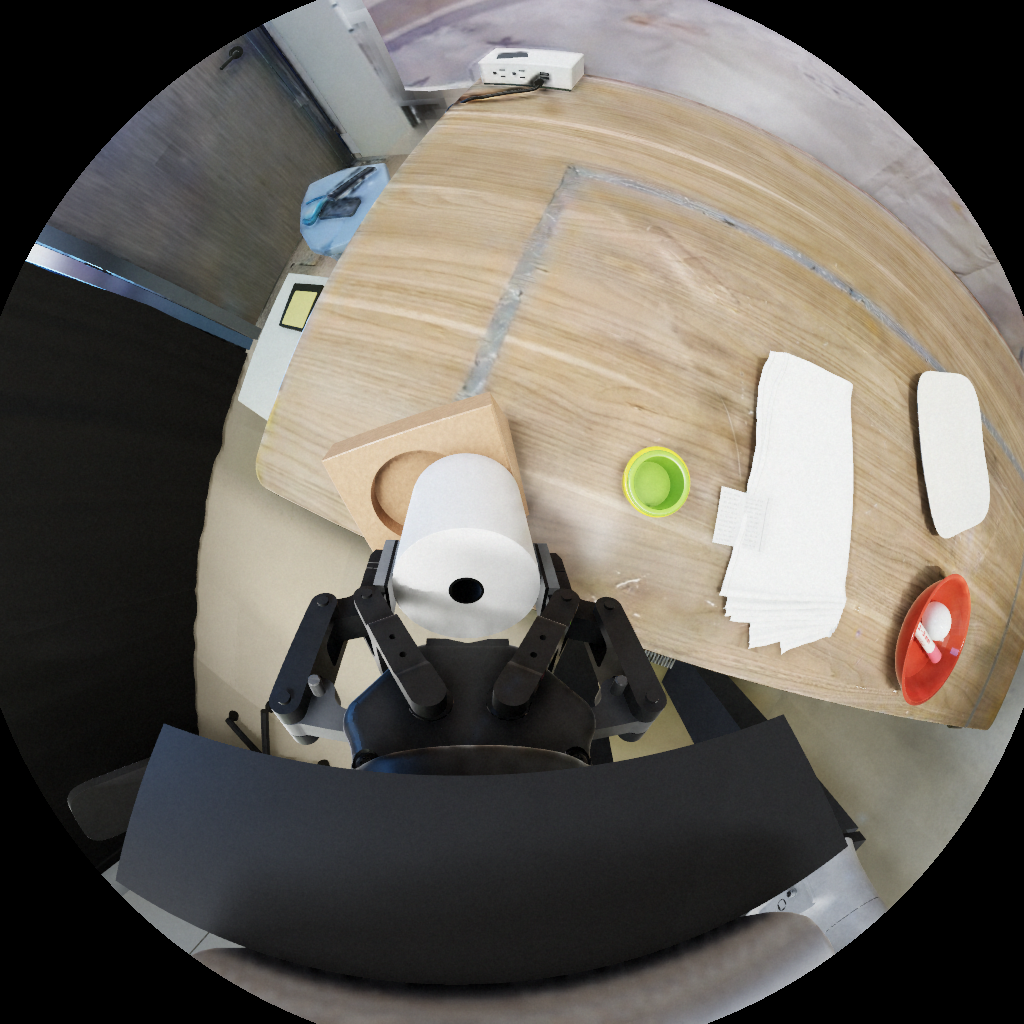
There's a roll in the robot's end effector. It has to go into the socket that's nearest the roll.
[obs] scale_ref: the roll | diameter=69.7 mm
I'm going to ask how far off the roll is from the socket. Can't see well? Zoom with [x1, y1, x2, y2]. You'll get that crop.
[220, 330, 590, 700]
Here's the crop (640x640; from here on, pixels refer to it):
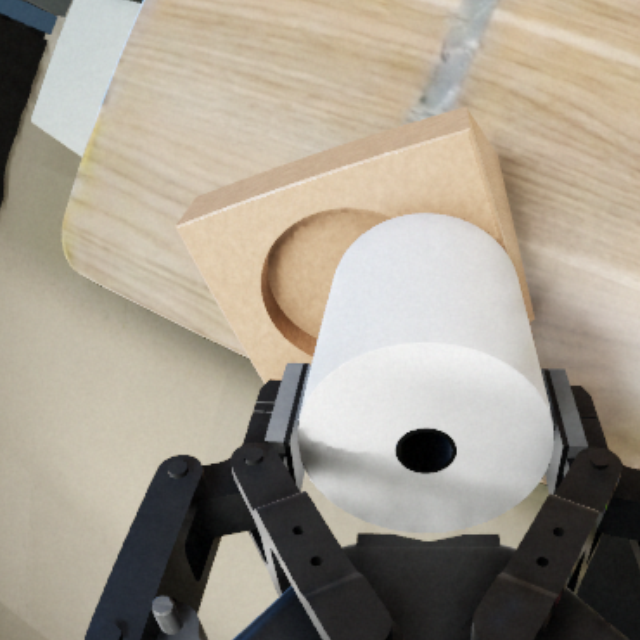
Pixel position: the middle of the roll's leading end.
[425, 300]
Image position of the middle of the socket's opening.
[352, 293]
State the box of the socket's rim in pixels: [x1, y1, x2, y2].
[261, 208, 445, 366]
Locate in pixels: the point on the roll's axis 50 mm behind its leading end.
[425, 382]
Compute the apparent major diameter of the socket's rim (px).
185 px
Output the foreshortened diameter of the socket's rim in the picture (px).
157 px
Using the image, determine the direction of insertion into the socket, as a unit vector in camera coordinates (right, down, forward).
[-0.10, -0.57, 0.82]
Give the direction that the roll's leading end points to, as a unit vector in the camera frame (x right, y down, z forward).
[-0.10, -0.52, 0.85]
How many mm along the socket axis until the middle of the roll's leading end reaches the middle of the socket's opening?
4.9 mm
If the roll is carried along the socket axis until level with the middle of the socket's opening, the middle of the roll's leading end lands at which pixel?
[425, 293]
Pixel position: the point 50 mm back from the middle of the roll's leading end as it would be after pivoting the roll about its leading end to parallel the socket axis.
[426, 389]
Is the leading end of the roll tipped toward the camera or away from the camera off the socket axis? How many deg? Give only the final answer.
away, 3°
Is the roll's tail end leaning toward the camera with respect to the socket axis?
yes
